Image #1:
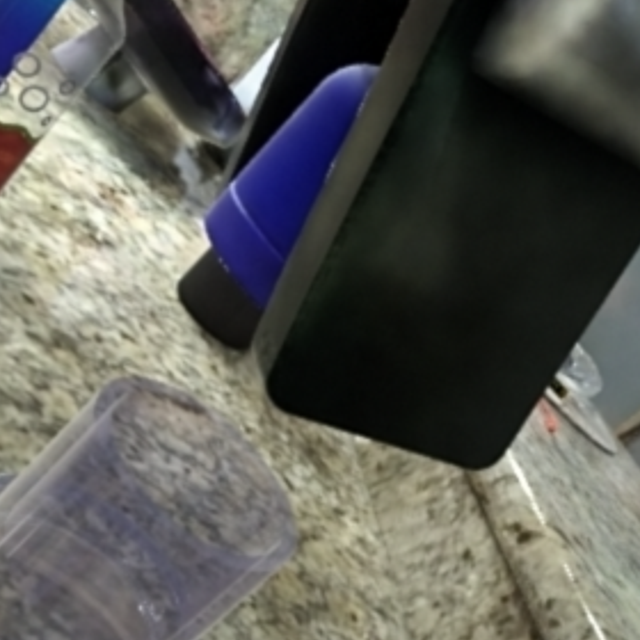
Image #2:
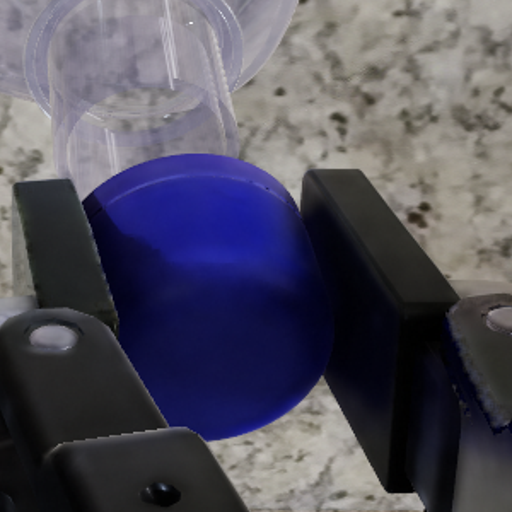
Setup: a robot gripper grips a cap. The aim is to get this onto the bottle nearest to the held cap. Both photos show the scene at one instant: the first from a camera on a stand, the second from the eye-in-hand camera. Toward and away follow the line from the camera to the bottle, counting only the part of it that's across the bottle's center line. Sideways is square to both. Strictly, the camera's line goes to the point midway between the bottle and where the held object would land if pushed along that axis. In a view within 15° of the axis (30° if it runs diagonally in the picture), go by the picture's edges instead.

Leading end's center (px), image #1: (331, 326)
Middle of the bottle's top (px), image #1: (203, 469)
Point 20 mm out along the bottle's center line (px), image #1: (340, 337)
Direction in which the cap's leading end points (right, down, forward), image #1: [-0.69, 0.69, 0.23]
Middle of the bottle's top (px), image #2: (146, 151)
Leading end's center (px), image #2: (179, 249)
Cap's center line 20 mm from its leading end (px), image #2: (212, 368)
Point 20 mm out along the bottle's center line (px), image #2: (161, 253)
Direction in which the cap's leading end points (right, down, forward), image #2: [-0.05, -0.57, 0.82]
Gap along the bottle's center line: 19.6 mm
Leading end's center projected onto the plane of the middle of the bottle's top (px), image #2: (163, 149)
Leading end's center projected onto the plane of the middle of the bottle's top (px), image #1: (200, 454)
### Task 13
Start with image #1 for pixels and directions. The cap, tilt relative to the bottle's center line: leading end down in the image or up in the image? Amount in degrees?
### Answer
Down, 3°
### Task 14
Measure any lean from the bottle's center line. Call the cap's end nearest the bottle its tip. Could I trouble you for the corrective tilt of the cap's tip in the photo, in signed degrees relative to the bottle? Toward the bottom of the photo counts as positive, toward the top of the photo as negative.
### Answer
-3°
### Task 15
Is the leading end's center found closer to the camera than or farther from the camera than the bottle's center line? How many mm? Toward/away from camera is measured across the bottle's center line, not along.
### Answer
Farther, 1.9 mm
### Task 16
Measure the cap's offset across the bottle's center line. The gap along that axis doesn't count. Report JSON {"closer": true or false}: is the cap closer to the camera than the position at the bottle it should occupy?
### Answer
{"closer": false}
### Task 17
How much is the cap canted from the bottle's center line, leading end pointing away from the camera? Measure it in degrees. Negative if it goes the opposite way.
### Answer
-3
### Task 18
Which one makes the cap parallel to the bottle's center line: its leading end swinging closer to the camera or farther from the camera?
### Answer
Farther
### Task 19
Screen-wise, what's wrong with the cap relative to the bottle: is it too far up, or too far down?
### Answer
It's too far up on the screen.
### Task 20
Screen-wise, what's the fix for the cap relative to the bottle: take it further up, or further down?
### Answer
Take it further down on the screen.
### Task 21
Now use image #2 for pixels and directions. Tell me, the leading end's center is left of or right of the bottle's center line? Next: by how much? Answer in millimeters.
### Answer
Right, 2.3 mm
